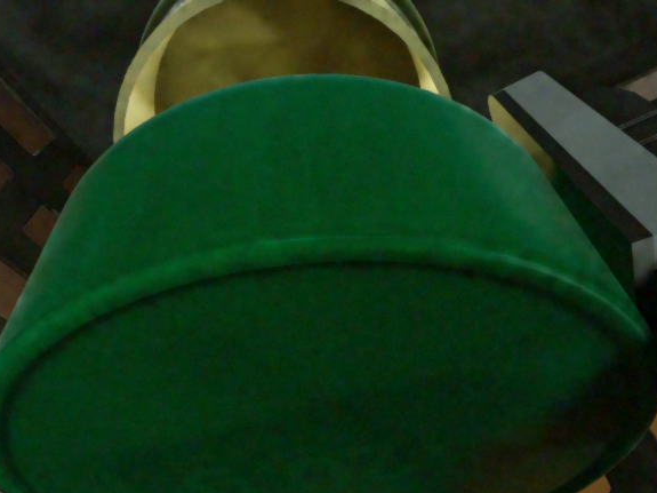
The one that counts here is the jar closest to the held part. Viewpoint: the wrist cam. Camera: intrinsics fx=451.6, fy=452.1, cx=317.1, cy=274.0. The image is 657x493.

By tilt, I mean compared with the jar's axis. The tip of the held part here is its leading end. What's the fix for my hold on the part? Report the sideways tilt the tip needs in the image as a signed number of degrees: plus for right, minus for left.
1.6°
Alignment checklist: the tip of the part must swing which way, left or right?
right
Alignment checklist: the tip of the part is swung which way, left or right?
left
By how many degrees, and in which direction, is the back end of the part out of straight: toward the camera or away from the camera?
3.9°, away from the camera
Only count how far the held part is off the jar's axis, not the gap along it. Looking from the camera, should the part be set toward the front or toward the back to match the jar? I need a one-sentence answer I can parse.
It should be set toward the front.
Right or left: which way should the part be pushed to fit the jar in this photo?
It should be pushed to the left.
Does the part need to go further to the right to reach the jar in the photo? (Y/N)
N
